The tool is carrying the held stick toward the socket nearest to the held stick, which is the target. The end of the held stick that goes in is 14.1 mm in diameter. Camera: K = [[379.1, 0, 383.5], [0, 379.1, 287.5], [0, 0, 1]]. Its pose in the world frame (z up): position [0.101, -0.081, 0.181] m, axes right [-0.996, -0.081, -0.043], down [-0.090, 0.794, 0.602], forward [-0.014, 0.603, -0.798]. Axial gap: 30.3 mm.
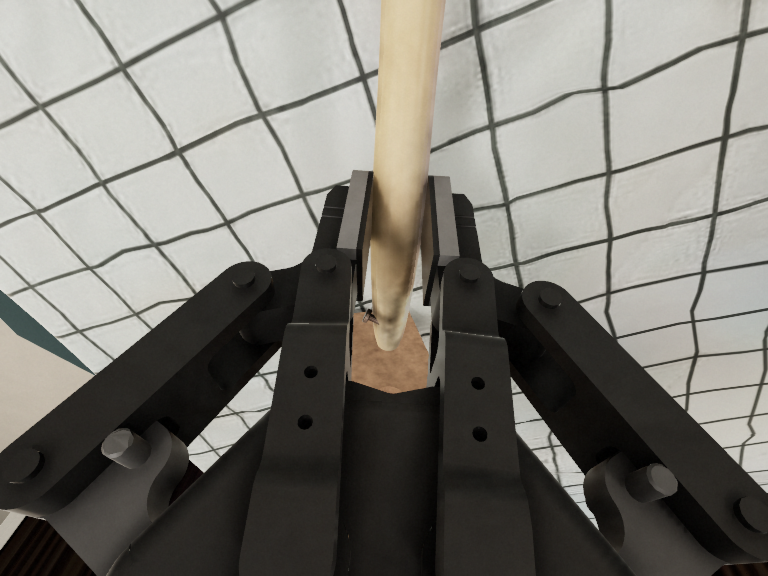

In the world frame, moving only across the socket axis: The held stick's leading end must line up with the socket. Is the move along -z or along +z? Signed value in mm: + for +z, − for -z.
8.6
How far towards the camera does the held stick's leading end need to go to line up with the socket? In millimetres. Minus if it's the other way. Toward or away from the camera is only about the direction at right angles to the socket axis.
8.5
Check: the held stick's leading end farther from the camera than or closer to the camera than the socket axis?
farther
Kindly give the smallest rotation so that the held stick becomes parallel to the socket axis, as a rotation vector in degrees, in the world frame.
[2, 0, -1]
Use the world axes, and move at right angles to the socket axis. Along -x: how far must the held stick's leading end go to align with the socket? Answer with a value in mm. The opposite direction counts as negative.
2.9
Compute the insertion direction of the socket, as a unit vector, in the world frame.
[-0.02, 1.00, 0.00]
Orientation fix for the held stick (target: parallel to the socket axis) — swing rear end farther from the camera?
yes
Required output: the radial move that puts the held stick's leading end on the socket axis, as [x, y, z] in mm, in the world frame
[-2.9, -0.1, 8.6]
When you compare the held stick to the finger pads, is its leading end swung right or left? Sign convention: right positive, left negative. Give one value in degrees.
0
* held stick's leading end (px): [388, 342]
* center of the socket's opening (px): [389, 400]
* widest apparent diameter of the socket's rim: 35 px
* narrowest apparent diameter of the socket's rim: 29 px
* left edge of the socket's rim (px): [371, 398]
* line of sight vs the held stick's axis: 42°
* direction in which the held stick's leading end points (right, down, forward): [-0.04, 0.77, 0.64]
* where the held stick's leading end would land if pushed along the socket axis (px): [383, 385]
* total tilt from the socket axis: 3°
